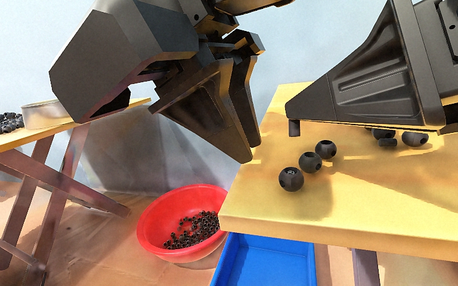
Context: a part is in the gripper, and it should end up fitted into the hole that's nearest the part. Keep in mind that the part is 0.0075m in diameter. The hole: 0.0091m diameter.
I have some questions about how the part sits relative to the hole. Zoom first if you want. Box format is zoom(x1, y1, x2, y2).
zoom(250, 100, 350, 200)
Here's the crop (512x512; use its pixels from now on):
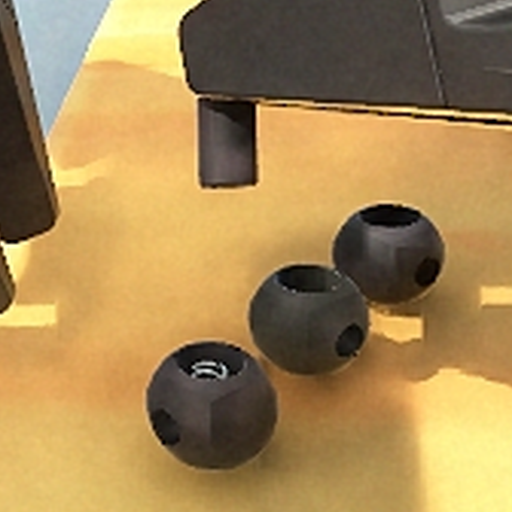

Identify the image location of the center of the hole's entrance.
[210, 360]

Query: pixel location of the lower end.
[228, 187]

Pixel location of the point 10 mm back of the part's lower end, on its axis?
[226, 113]

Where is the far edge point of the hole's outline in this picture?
[210, 343]

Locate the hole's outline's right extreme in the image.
[245, 360]

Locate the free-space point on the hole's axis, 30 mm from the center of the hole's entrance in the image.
[205, 156]

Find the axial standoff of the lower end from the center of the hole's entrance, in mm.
22 mm

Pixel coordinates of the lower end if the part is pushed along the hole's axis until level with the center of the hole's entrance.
[230, 331]

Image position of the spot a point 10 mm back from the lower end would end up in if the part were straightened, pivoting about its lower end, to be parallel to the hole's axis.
[227, 117]

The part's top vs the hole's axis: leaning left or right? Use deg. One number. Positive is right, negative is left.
-1

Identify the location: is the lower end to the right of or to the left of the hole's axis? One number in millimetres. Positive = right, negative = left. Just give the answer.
3

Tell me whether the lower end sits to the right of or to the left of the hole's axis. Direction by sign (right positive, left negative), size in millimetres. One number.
3

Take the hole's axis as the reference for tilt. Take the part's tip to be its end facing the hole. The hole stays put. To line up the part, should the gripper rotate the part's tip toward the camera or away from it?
Rotate the tip 25° away from the camera.

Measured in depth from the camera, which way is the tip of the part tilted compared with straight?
Toward the camera

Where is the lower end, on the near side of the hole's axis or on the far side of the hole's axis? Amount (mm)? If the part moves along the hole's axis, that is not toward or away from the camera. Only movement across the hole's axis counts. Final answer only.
Far side, 8 mm
